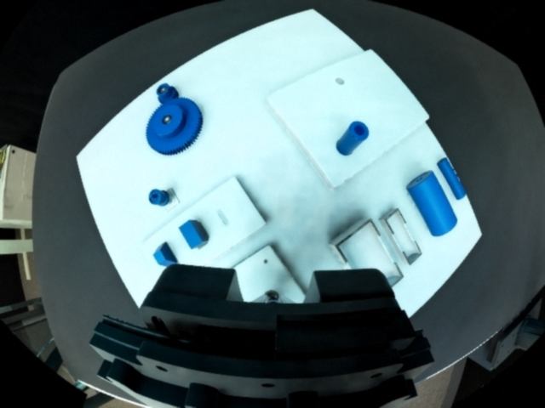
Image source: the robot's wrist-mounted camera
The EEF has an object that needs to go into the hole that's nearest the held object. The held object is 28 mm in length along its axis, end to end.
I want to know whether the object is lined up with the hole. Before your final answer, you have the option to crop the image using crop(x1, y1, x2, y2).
crop(240, 240, 340, 340)
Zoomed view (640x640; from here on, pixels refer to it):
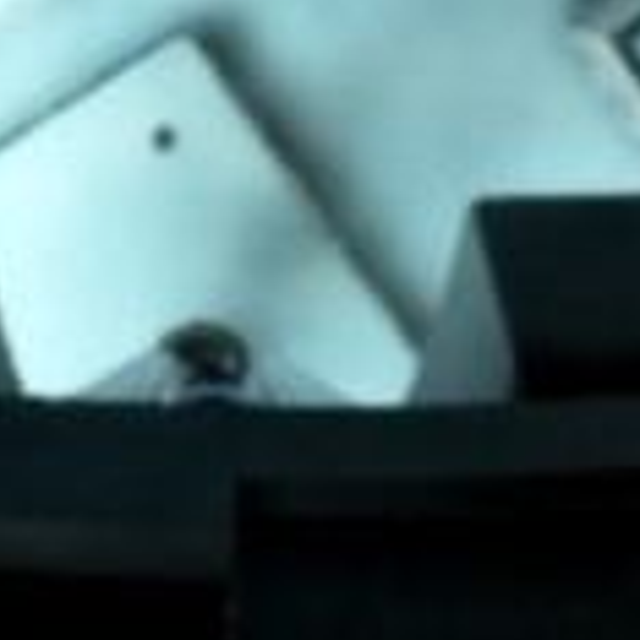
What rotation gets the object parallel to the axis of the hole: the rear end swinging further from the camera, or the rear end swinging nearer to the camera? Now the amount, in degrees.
Unclear from this view: probably between 2° further and 43° further. I'd look again from closer, or from another side.
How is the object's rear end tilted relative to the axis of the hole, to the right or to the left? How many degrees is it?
Unclear from this view: probably between 27° left and 9° right. A closer look or another angle would help.
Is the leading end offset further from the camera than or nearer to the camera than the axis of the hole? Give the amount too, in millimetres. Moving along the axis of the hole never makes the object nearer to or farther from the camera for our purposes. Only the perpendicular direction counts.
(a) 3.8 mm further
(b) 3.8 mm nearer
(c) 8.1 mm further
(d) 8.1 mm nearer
a
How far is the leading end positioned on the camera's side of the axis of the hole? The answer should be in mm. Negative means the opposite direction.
-3.8
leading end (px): (212, 394)
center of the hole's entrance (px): (200, 364)
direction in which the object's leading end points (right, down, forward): [0.02, 0.23, 0.97]
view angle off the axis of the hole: 20°
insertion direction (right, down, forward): [0.01, 0.09, 1.00]
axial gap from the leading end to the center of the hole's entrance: 1.8 mm
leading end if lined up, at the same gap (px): (200, 368)
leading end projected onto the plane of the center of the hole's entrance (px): (212, 389)
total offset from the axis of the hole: 4.1 mm
